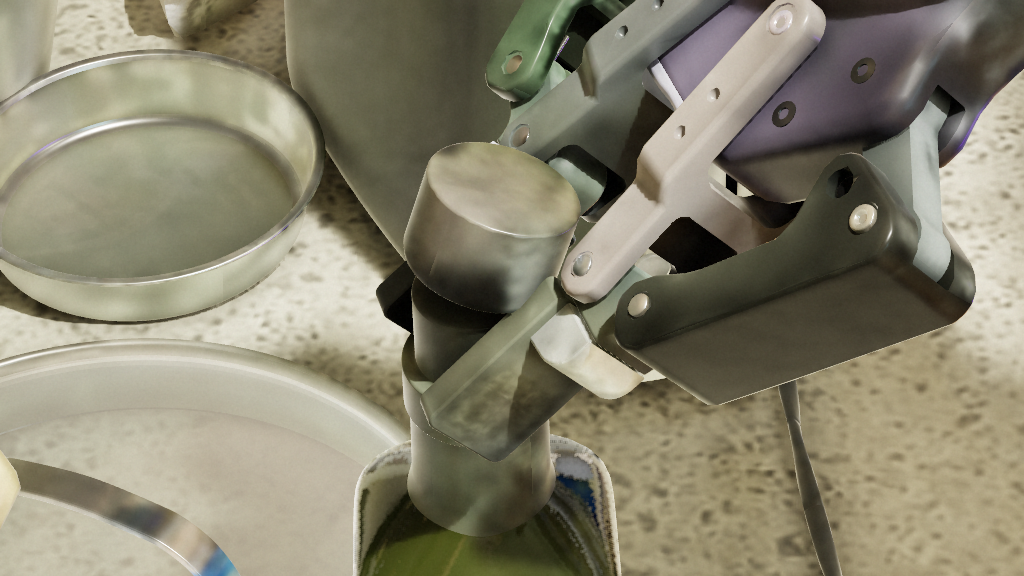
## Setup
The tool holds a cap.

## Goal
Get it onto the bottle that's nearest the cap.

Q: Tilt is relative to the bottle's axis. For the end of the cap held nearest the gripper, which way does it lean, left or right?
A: right
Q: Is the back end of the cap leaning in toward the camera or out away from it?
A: away
